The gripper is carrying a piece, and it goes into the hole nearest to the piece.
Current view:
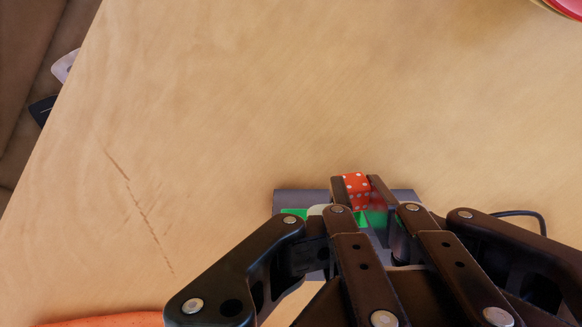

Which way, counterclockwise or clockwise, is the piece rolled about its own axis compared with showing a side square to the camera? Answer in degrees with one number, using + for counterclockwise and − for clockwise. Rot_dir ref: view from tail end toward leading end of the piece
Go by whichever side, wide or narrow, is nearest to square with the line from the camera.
26
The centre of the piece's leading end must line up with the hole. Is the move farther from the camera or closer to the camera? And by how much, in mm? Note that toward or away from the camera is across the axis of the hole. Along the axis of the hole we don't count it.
farther, 3.3 mm
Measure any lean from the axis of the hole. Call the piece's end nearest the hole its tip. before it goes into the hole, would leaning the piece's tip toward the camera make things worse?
no
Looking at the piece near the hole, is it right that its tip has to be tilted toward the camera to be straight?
Yes
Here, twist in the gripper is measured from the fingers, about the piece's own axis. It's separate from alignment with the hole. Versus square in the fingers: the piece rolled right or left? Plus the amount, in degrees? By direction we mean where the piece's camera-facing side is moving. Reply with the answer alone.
right, 11 deg
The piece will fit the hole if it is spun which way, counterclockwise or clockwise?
clockwise
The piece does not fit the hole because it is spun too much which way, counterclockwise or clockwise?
counterclockwise
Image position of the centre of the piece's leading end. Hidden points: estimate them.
(351, 203)
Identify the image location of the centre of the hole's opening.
(349, 217)
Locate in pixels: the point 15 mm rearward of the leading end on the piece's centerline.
(353, 181)
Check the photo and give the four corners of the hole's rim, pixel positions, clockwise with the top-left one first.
(333, 209), (361, 209), (367, 226), (337, 226)
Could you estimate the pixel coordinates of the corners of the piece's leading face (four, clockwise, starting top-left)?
(332, 196), (359, 191), (370, 210), (342, 215)
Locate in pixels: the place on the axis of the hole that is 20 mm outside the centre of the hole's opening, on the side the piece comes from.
(352, 187)
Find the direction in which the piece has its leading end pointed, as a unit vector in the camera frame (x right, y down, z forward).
[0.02, 0.82, 0.58]
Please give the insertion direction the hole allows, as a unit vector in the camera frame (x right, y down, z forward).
[-0.01, 0.89, 0.45]
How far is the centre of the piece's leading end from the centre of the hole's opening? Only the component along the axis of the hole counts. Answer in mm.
11.9 mm
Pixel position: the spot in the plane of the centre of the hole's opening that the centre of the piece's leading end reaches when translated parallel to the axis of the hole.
(349, 221)
